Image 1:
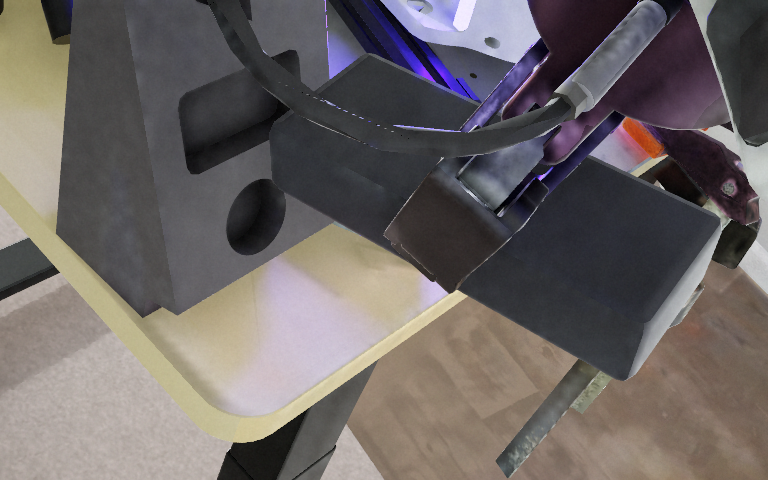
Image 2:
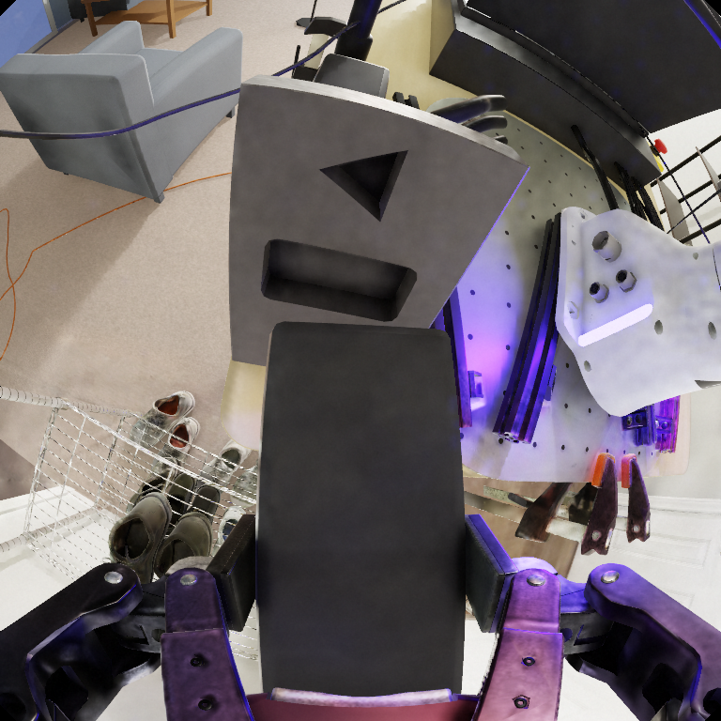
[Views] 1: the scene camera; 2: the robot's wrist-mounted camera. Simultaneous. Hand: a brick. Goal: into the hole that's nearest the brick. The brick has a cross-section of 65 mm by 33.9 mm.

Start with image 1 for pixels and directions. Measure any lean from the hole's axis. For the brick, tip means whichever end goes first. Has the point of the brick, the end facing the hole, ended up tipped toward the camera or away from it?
Toward the camera

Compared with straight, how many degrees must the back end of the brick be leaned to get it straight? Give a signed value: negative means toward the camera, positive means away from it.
-10°

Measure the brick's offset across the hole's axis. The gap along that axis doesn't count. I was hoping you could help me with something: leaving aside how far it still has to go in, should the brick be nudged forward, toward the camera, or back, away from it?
forward

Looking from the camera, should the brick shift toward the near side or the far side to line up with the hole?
Near side

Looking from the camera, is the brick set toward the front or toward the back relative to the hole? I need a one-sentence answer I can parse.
It is set toward the back.

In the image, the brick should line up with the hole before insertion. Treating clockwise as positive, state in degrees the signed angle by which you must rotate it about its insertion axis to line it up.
+9°

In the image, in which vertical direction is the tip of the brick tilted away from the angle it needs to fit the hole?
Up

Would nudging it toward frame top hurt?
Yes
